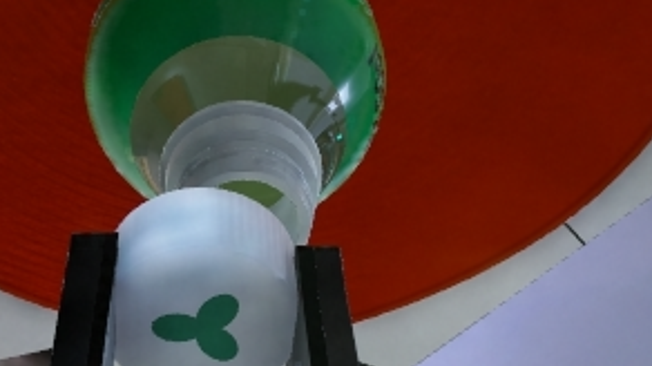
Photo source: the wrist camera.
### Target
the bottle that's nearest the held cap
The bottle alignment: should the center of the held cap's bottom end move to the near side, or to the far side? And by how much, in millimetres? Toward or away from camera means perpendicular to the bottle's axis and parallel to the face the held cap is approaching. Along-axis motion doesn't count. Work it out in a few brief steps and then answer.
Leading end at (202, 265), bottle at (244, 228)
Gap along the axis ≈ 28.7 mm
Pushed straight on, it lands at (201, 171)
Its miss has a component of 57.4 px to the near side
Scale that way ≈ 4.58 px/mm
Offset = 57.4 / 4.58 = 12.5 mm
Answer: Far side, 12.5 mm
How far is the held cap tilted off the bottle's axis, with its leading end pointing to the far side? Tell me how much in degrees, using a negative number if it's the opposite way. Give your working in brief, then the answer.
If it were straight, the held cap would be seen about 36° from end-on
It's seen about 36° from end-on
Its tail end leans 36 - 36 = 0°
Answer: 0
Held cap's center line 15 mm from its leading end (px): (202, 323)
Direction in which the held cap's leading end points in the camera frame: [-0.07, -0.61, 0.79]
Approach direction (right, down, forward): [-0.07, -0.62, 0.78]
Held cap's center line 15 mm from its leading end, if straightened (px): (202, 323)
